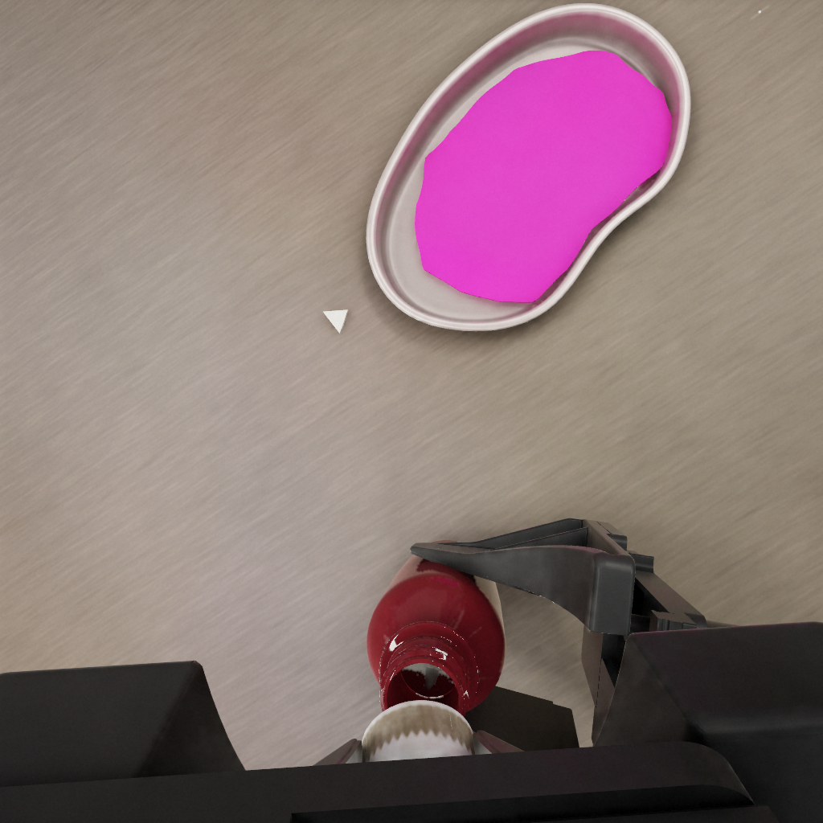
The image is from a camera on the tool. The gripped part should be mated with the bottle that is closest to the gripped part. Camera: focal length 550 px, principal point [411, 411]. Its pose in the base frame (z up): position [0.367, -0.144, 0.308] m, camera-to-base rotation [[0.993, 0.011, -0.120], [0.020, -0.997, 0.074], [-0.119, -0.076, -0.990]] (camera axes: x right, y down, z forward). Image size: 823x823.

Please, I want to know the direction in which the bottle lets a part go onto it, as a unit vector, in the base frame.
[0.00, 0.00, -1.00]
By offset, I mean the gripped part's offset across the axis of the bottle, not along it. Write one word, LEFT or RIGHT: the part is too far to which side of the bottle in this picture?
RIGHT
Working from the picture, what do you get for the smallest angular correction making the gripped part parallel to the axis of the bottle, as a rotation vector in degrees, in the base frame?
[-19, -10, 0]
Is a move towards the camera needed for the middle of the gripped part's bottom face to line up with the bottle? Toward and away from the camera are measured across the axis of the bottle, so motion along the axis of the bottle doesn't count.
yes
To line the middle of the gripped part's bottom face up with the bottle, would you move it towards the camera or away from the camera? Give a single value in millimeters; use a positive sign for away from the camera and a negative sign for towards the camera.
-4.3
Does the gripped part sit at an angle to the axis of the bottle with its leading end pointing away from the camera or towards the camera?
towards
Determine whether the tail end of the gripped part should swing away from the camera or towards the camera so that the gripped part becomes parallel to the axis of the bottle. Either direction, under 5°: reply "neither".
towards
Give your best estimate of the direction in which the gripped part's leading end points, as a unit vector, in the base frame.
[-0.17, 0.32, -0.93]
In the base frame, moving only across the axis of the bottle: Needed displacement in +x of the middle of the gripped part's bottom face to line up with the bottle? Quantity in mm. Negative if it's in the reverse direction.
-0.5
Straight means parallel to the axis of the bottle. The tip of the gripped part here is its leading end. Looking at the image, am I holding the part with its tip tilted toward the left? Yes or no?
Yes
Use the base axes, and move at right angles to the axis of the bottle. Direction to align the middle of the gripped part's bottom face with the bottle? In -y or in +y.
+y
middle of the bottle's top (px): [422, 700]
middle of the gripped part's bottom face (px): [418, 747]
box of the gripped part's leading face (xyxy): [360, 699, 474, 792]
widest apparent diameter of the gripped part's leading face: 114 px
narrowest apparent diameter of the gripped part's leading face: 92 px
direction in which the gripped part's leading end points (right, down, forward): [-0.06, -0.25, 0.97]
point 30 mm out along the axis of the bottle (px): [410, 755]
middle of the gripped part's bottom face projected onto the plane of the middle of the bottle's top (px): [424, 716]
